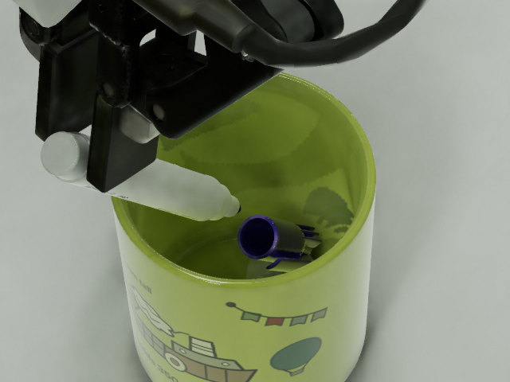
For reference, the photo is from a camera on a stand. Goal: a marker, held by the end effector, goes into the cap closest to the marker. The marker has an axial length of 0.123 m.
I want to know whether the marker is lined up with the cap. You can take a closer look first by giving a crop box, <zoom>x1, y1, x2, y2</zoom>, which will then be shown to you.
<zoom>170, 130, 320, 280</zoom>
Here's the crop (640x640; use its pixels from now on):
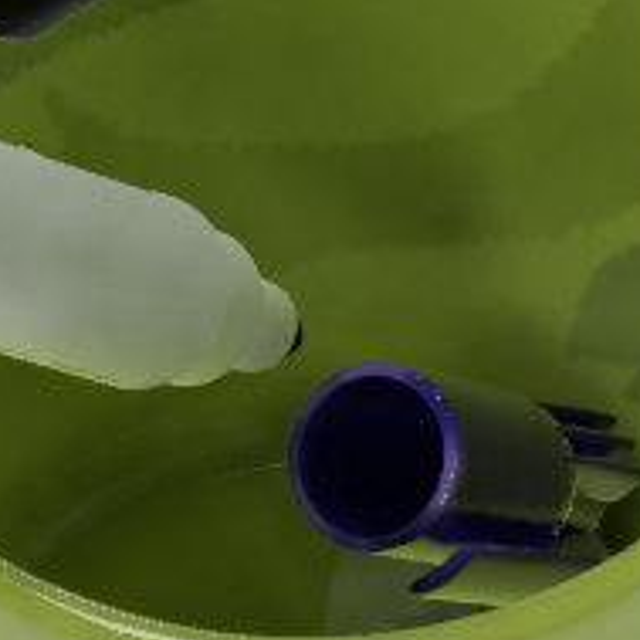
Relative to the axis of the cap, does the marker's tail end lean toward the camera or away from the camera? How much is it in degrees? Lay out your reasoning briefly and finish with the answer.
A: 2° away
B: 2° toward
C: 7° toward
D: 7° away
If it were straight, the marker would be seen about 27° from end-on
It's seen about 25° from end-on
Its tail end leans 27 - 25 = 2° toward the camera, so its leading end points away from the camera
Answer: B
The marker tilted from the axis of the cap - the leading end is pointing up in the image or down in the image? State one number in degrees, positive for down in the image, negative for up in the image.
2
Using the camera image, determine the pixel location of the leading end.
(294, 338)
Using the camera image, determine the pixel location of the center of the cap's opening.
(371, 456)
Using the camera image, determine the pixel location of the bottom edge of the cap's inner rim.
(354, 536)
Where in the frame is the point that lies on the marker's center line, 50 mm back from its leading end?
(16, 251)
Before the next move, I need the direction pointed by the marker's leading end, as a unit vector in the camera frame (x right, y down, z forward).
[0.40, 0.14, 0.91]
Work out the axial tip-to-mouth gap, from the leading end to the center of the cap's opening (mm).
18.0 mm
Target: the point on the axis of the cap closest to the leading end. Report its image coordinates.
(271, 436)
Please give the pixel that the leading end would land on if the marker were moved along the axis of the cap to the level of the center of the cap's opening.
(394, 360)
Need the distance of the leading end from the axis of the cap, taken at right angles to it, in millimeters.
8.0 mm
